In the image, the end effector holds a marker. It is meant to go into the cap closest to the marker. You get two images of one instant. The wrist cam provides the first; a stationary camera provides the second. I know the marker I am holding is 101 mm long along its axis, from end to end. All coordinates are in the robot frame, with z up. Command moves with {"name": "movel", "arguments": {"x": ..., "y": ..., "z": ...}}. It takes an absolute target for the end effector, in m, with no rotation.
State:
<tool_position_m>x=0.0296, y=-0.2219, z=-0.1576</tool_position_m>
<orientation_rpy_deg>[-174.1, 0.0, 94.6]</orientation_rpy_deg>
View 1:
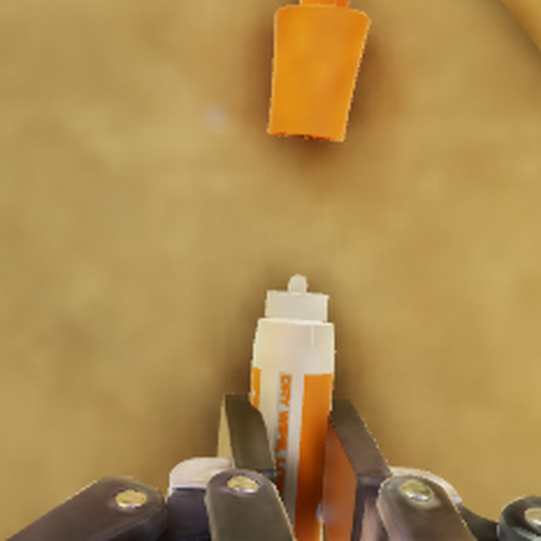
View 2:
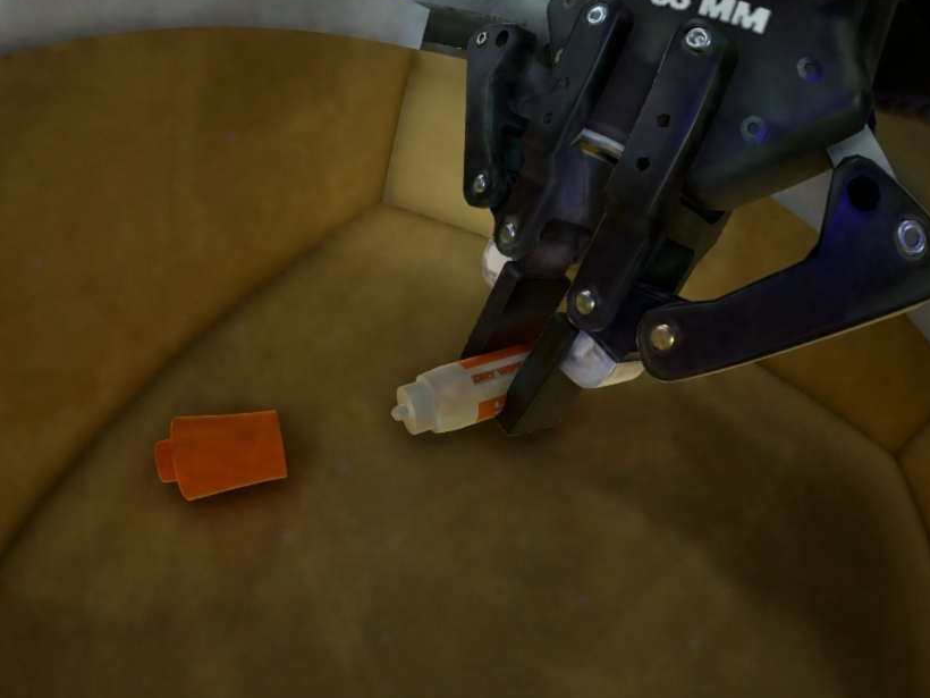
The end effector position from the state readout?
x=0.0296, y=-0.2219, z=-0.1576
